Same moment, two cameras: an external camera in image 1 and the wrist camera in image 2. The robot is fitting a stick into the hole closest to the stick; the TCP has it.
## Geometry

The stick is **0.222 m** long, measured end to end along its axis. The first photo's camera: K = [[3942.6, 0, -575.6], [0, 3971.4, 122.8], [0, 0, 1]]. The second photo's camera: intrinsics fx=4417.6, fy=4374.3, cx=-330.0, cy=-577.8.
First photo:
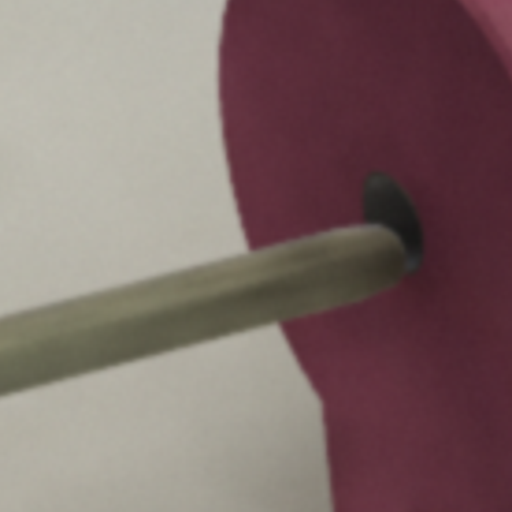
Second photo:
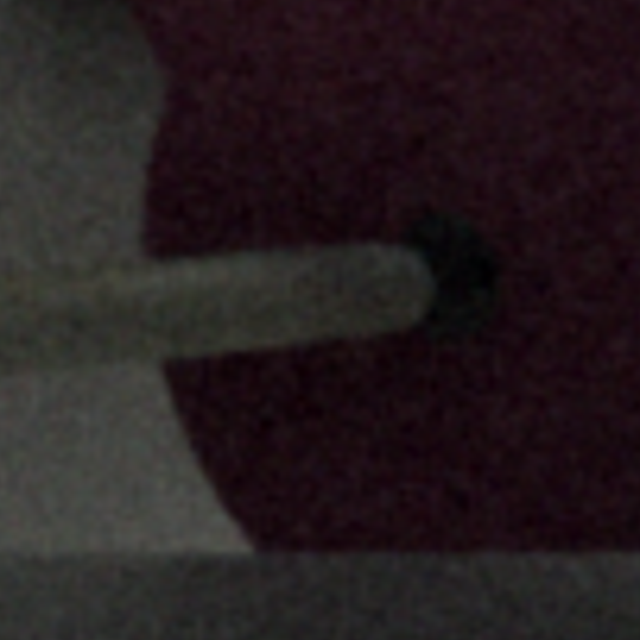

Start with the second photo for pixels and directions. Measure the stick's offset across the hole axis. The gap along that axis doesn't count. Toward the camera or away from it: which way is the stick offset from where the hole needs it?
Away
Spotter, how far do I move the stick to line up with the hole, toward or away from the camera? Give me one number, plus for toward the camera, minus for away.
+2 mm
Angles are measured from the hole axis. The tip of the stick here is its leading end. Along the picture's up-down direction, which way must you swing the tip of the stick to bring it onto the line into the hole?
Upward
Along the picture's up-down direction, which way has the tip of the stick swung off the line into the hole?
Downward
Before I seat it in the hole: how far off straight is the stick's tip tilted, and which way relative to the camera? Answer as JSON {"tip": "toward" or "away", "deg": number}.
{"tip": "away", "deg": 5}
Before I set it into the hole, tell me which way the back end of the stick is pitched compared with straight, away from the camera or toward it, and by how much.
Toward the camera by 5°
